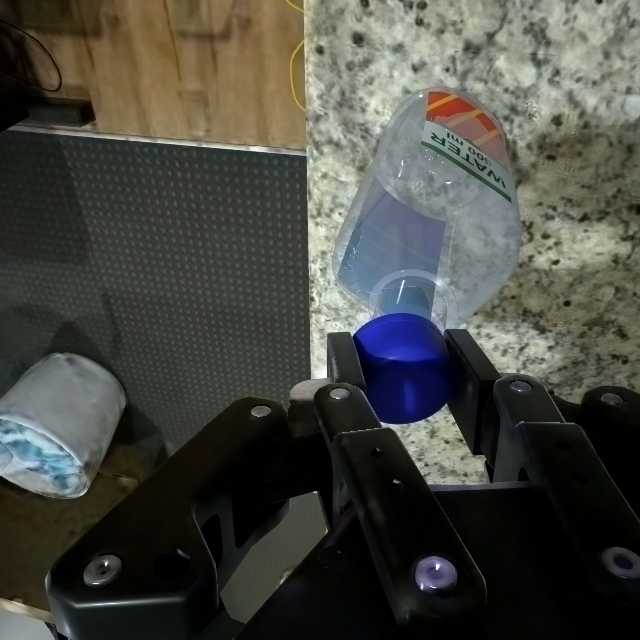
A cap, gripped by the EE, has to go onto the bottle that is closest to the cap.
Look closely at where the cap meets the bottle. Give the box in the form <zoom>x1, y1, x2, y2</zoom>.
<zoom>300, 240, 490, 430</zoom>
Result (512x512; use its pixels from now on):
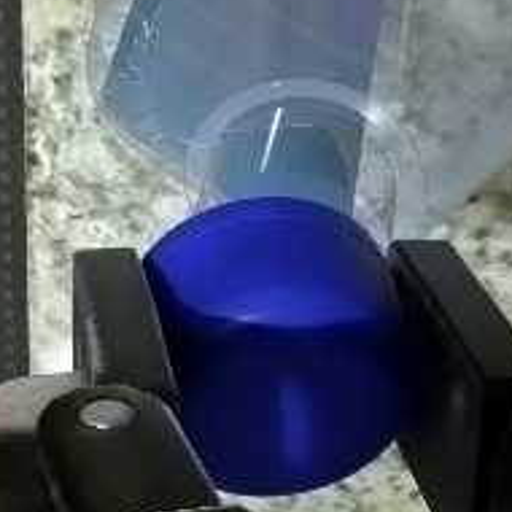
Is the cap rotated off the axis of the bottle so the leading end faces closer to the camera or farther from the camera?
farther
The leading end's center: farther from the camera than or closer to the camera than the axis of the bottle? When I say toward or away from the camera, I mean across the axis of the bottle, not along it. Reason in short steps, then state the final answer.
Leading end at (256, 301), bottle at (285, 253)
Gap along the axis ≈ 12.2 mm
Pushed straight on, it lands at (268, 235)
Its miss has a component of 15.1 px closer to the camera
Scale that way ≈ 6.21 px/mm
Offset = 15.1 / 6.21 = 2.4 mm
Answer: closer
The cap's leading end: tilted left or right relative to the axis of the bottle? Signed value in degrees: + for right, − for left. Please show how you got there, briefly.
Leading end at (256, 301)
10 mm back along its center line: (270, 359)
If it were straight, that would be at (245, 361)
The difference has a component of 23.8 px right
At about 9.11 px/mm, that's 23.8 / 9.11 = 2.6 mm
Its rear end leans asin(2.6 / 10) = 15° that way, so its leading end points left
Answer: -15
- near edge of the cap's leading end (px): (272, 193)
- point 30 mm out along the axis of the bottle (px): (255, 431)
